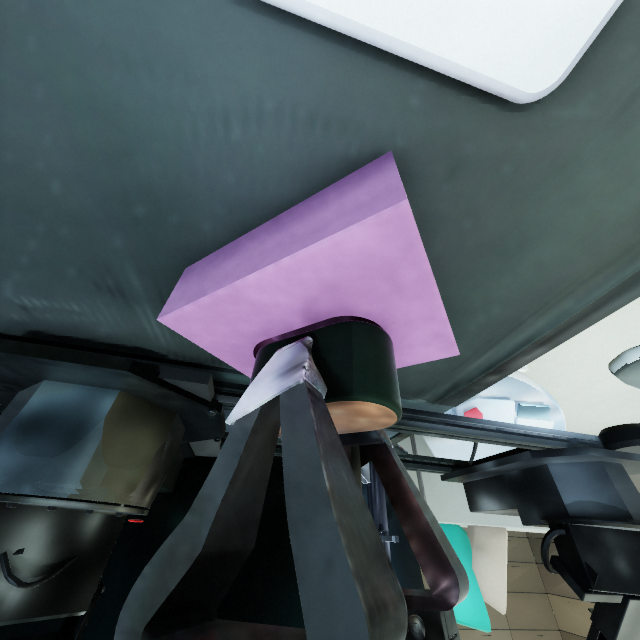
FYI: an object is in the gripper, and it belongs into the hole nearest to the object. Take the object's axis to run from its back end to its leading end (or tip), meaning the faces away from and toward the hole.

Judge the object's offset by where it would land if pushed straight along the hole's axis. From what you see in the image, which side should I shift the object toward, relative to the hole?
The left

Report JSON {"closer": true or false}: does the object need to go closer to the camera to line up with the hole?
{"closer": false}

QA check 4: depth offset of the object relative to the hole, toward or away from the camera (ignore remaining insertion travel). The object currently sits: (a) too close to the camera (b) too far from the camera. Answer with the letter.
a
